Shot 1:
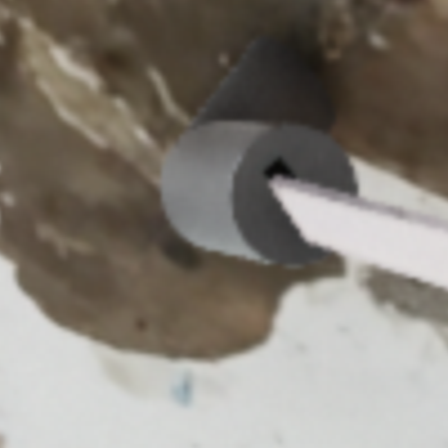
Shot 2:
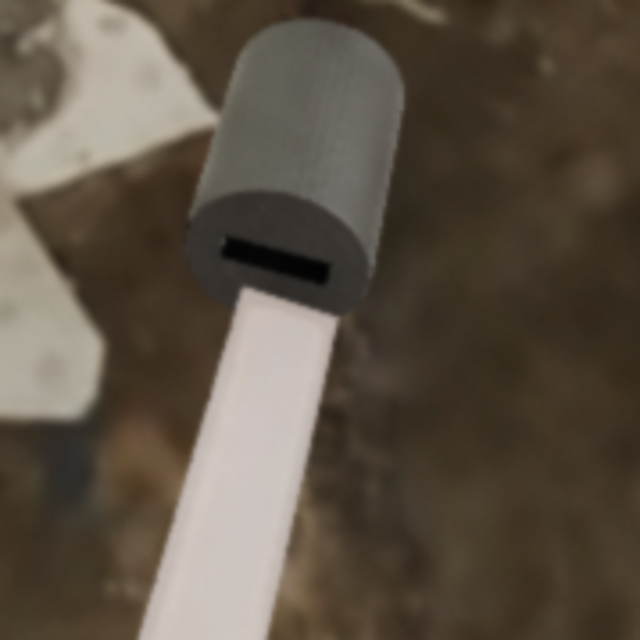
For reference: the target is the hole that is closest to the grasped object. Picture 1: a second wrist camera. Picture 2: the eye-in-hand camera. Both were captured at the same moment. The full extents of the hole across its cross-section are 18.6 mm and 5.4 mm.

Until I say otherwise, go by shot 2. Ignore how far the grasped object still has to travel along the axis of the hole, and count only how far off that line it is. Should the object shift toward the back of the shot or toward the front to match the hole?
Toward the back

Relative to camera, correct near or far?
Far

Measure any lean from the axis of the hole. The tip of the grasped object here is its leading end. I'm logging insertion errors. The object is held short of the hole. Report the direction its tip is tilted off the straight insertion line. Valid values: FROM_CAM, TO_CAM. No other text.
FROM_CAM

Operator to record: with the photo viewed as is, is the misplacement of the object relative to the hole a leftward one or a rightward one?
Rightward
